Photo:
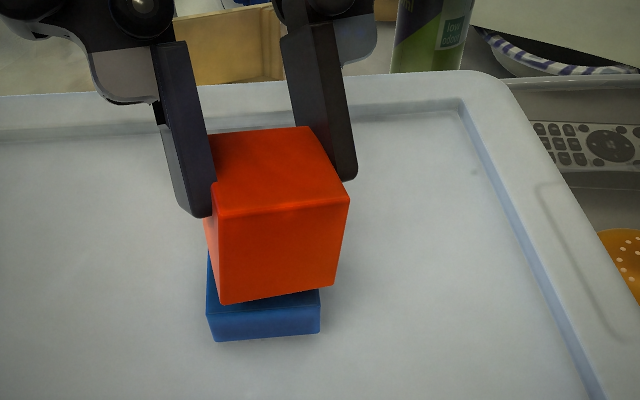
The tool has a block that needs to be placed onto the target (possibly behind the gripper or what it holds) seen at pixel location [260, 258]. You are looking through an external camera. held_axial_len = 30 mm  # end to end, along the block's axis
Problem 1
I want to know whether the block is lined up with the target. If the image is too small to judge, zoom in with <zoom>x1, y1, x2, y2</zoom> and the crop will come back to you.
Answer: <zoom>140, 80, 450, 390</zoom>
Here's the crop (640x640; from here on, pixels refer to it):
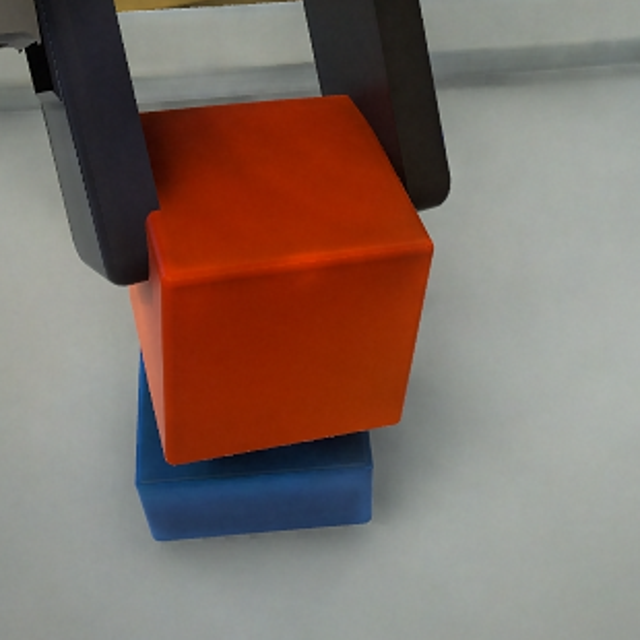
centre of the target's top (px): (249, 368)
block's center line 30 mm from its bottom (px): (270, 172)
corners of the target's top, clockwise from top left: (139, 282), (348, 265), (374, 466), (133, 489)
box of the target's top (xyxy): [133, 265, 374, 489]
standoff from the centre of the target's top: 6.0 mm
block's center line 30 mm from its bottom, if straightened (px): (241, 197)
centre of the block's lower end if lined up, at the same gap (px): (246, 342)
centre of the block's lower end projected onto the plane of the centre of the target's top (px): (262, 384)

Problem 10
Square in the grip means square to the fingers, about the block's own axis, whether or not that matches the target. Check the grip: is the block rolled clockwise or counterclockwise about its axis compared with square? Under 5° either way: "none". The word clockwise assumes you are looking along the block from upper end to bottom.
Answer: clockwise

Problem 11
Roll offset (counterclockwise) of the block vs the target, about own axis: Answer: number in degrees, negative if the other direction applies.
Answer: +11

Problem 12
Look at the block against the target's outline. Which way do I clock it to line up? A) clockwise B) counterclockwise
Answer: A

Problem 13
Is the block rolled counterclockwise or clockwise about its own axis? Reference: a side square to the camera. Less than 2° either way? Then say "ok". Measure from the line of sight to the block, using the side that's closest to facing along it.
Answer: counterclockwise

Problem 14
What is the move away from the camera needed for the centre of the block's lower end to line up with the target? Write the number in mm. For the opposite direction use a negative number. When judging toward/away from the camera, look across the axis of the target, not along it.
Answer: +2.9

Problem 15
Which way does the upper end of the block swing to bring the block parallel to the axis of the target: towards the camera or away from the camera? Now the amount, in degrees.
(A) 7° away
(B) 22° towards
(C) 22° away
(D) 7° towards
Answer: D

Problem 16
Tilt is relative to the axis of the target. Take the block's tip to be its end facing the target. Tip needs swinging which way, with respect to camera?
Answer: Away from the camera.

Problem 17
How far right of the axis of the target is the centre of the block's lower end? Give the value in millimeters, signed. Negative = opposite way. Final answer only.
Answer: +1.4

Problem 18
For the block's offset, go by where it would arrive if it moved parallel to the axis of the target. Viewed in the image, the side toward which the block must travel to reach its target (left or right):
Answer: Left

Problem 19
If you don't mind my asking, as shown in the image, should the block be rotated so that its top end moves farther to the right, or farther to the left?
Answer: Its top end should move 7° farther to the left.

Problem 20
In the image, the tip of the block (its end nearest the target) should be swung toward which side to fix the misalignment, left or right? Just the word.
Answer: right
